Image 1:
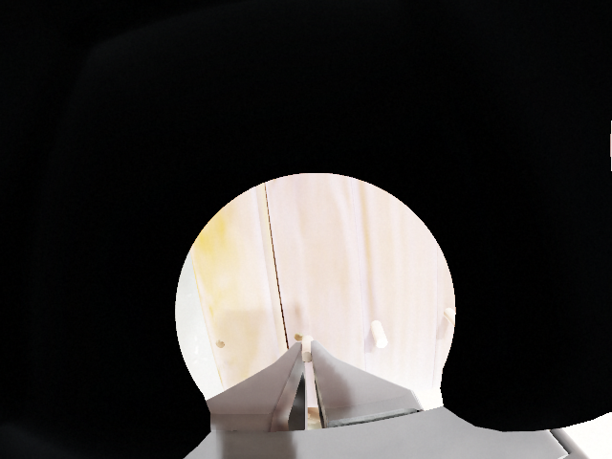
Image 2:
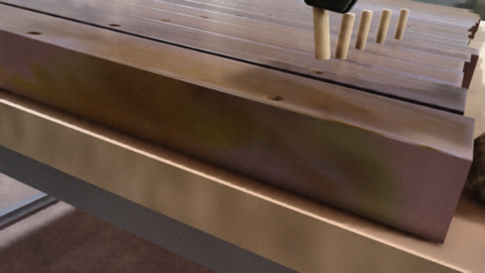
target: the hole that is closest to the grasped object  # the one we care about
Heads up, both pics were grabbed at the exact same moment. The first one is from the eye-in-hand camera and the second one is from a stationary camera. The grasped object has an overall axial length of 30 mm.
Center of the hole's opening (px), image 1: (299, 336)
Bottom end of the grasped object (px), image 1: (307, 340)
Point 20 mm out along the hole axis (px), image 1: (295, 356)
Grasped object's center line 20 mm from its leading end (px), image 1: (307, 350)
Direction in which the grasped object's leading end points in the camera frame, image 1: [0.02, 0.14, 0.99]
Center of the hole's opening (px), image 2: (315, 72)
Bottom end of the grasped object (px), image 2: (322, 59)
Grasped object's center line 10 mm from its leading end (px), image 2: (321, 31)
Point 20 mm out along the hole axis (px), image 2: (326, 15)
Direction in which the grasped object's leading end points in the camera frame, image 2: [0.07, 0.98, 0.18]
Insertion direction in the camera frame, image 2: [-0.13, 0.92, 0.36]
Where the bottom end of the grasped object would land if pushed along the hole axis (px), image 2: (320, 70)
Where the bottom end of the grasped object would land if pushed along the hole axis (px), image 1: (308, 336)
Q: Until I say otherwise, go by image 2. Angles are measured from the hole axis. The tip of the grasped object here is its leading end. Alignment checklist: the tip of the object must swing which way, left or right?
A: left
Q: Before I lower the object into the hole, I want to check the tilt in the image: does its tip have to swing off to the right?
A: No
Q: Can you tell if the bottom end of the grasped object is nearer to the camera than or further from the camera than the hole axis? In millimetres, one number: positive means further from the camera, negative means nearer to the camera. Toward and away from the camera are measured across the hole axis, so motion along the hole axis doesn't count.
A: 4.5
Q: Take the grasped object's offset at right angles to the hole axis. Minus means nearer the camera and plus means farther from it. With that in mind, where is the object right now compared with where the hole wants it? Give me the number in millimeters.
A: +4.5 mm
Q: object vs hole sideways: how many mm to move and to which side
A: 1.5 mm, left
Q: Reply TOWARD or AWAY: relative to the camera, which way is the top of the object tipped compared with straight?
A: AWAY
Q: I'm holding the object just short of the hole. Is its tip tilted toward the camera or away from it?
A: Toward the camera.
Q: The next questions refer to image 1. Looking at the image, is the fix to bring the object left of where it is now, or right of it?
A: The fix is to bring it left.
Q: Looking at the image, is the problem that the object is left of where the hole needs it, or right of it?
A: It's right of it.
